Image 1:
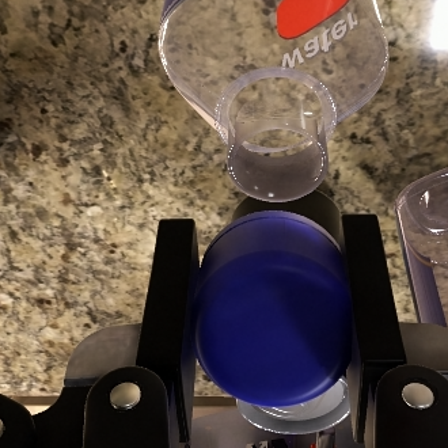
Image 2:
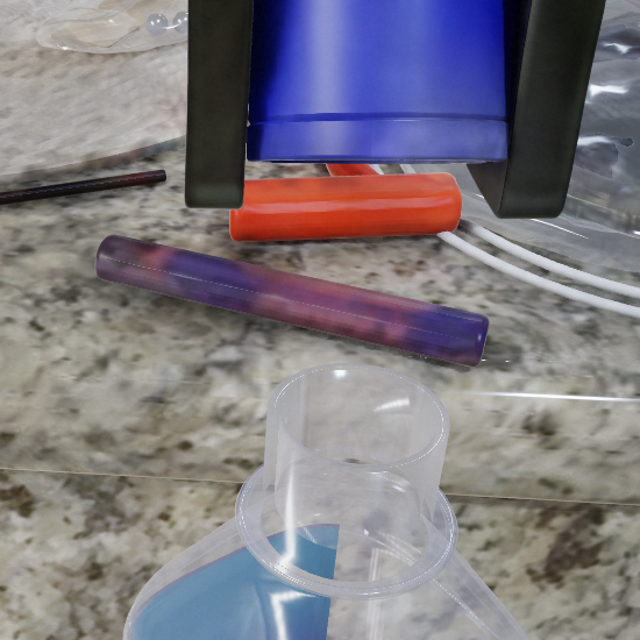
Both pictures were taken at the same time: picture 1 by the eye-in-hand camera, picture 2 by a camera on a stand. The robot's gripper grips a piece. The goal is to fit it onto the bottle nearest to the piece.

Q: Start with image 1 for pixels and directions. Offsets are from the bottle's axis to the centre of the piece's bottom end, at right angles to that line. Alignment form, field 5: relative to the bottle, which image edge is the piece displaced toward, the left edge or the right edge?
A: Left edge
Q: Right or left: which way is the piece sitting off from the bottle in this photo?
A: left
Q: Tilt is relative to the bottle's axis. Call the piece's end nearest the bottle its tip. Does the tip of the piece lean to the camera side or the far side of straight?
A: It leans to the far side, by 25°.
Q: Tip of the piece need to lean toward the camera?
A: Yes
